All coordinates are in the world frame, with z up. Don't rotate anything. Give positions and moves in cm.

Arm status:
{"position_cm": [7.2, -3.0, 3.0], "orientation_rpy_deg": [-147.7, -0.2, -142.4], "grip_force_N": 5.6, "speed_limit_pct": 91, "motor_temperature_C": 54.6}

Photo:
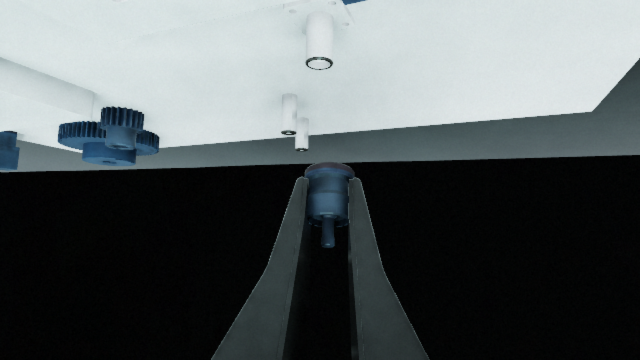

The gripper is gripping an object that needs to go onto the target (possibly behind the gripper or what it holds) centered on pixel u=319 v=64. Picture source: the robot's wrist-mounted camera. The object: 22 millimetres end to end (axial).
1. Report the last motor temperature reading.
54.6 C
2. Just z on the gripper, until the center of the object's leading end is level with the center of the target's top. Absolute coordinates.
[7.2, -3.0, -0.3]
